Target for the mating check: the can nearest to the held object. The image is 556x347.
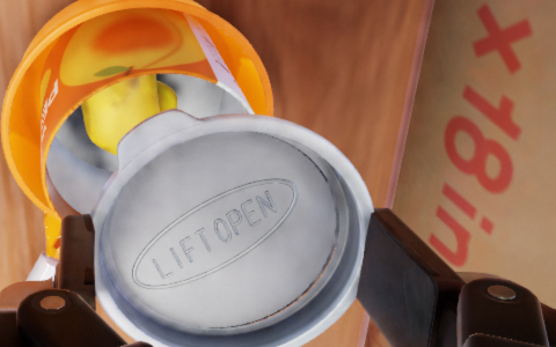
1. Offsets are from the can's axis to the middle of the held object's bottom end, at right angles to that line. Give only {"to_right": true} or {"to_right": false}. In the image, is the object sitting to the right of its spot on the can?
{"to_right": true}
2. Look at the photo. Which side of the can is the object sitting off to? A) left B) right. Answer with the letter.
B
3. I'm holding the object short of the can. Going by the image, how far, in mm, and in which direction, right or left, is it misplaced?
12.0 mm, right
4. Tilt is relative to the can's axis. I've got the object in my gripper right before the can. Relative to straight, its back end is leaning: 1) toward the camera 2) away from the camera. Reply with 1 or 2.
1
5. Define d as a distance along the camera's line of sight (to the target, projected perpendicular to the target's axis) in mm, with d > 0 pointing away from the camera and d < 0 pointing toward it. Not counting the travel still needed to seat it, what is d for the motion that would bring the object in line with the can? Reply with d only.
0.7
